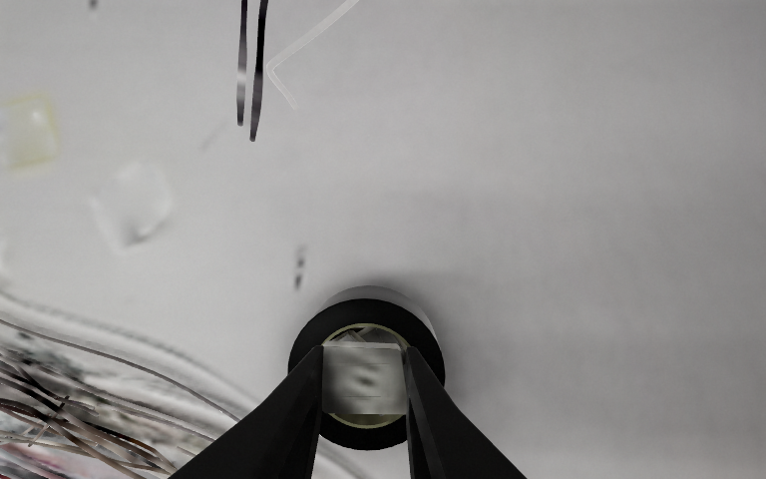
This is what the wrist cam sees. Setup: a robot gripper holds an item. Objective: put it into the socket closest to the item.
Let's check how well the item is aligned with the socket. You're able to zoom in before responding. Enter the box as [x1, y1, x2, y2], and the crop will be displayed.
[210, 239, 450, 479]
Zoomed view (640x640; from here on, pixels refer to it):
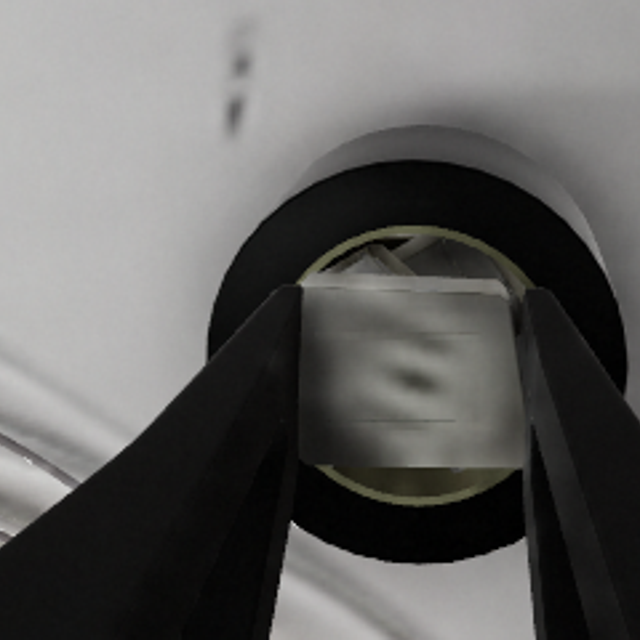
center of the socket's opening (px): (415, 368)
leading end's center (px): (415, 355)
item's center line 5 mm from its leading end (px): (413, 367)
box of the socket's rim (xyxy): [280, 233, 553, 496]
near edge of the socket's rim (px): (436, 235)
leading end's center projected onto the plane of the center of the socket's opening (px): (418, 336)
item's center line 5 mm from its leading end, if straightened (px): (412, 376)
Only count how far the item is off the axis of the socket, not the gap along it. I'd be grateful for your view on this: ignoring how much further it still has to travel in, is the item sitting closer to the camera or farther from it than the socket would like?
closer
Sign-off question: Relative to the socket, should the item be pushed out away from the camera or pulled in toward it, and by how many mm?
Out away from the camera, 4.5 mm
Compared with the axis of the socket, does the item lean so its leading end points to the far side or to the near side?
far side
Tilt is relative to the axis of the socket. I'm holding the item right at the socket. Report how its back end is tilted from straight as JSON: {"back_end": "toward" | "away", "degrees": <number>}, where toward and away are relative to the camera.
{"back_end": "toward", "degrees": 12}
